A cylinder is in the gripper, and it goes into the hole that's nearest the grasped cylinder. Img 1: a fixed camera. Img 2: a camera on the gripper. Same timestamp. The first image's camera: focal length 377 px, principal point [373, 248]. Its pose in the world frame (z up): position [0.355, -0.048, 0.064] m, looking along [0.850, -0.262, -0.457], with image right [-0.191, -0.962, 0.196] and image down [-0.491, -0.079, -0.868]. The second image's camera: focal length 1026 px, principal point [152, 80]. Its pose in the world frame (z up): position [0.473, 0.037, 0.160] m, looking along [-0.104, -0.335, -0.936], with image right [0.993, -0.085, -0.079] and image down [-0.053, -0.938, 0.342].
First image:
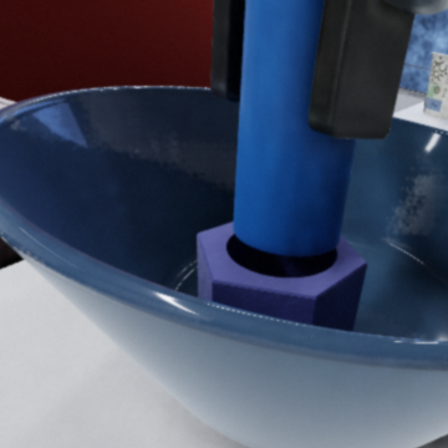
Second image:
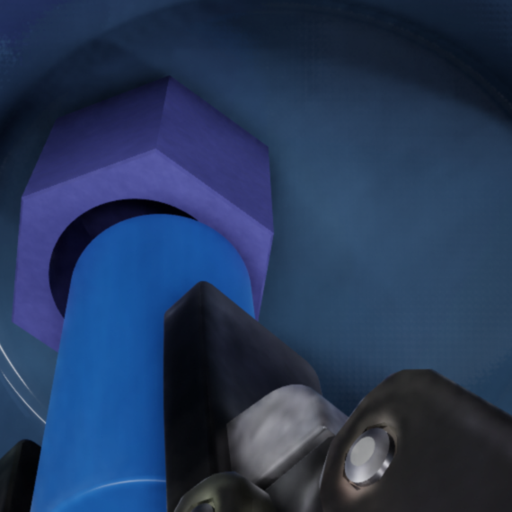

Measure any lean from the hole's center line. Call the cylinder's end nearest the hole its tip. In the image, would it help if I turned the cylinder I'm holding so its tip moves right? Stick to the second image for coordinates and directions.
Yes
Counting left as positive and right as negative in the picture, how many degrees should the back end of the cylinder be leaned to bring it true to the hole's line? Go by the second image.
3°
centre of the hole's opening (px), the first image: [284, 247]
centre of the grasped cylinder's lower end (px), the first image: [287, 233]
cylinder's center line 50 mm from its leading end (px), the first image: [311, 40]
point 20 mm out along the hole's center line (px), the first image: [290, 180]
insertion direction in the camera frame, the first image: [-0.20, 0.87, 0.46]
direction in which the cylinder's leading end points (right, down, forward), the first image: [-0.20, 0.89, 0.40]
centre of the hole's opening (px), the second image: [138, 280]
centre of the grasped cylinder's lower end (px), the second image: [160, 292]
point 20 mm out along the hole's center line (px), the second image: [126, 350]
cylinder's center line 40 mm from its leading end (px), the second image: [156, 462]
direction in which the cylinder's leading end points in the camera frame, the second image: [0.02, -0.35, 0.94]
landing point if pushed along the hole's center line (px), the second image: [161, 283]
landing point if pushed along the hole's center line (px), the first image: [287, 241]
